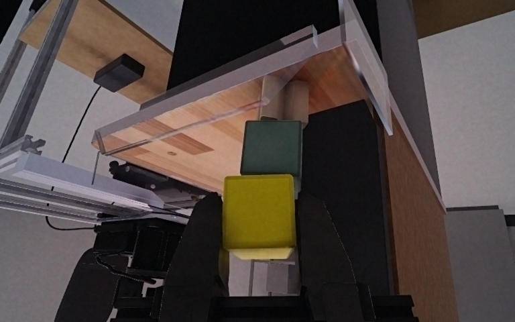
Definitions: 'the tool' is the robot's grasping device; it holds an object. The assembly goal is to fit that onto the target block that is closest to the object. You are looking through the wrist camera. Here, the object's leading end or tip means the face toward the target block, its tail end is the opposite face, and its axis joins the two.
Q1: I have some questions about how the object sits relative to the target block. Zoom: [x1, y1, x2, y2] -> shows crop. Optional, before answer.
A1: [220, 130, 370, 280]
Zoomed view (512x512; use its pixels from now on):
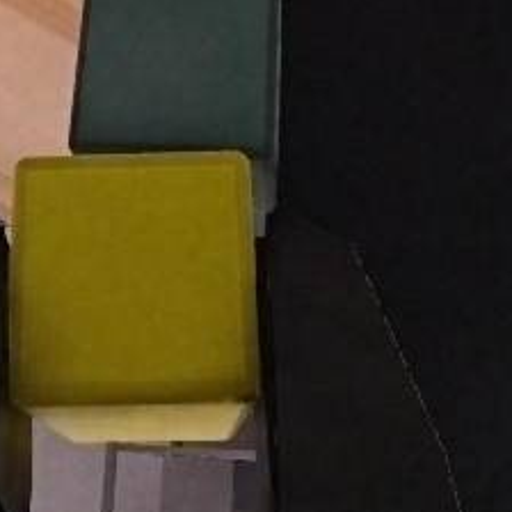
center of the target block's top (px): (178, 185)
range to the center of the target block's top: 15.0 cm

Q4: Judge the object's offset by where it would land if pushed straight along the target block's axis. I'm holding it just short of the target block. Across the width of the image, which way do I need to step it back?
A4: To the right.

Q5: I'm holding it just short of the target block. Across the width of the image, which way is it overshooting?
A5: To the left.
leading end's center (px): (140, 218)
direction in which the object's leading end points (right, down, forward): [-0.01, -0.92, 0.38]
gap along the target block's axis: 6.1 mm

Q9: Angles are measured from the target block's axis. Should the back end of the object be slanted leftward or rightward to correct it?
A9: It should be slanted leftward.

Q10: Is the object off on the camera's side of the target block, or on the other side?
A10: the camera's side

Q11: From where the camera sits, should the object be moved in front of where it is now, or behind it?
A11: behind
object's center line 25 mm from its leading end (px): (143, 395)
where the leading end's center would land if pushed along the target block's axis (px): (143, 178)

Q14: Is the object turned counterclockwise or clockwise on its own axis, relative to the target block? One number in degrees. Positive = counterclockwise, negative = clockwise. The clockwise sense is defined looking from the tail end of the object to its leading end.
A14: -5

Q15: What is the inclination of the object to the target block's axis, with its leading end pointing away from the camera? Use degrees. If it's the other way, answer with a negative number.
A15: 1
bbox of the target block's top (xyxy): [63, 151, 276, 215]
